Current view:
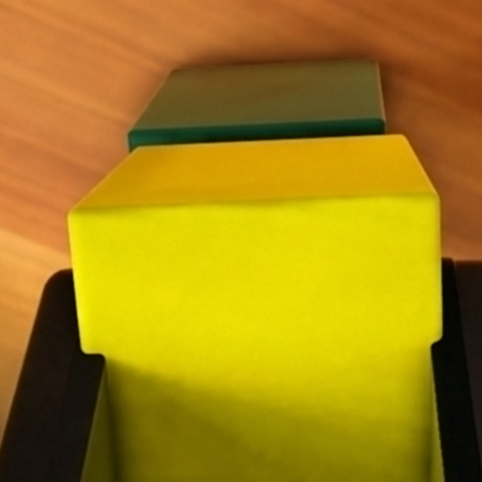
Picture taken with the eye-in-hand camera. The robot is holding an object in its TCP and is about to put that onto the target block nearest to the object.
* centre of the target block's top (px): [264, 245]
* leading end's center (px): [277, 269]
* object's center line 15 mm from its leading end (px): [271, 316]
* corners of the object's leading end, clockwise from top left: [134, 145], [405, 133], [412, 386], [157, 397]
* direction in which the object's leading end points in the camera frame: [-0.01, -0.21, 0.98]
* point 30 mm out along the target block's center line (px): [236, 389]
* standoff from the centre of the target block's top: 6.0 mm
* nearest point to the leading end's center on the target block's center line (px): [260, 268]
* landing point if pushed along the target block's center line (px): [281, 246]
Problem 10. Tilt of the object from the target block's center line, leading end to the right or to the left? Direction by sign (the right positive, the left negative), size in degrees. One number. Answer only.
-0.2
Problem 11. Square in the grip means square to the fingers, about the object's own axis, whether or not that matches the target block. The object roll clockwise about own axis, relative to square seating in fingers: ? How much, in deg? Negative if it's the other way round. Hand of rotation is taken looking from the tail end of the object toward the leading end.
-1.4
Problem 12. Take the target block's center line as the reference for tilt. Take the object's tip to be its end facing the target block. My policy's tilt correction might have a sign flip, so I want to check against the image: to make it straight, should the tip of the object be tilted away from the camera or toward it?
The tip should be tilted toward the camera.
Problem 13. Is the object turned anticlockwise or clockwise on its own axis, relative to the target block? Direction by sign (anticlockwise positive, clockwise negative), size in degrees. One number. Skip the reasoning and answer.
-0.4
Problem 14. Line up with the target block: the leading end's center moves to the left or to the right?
left
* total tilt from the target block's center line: 9.0°
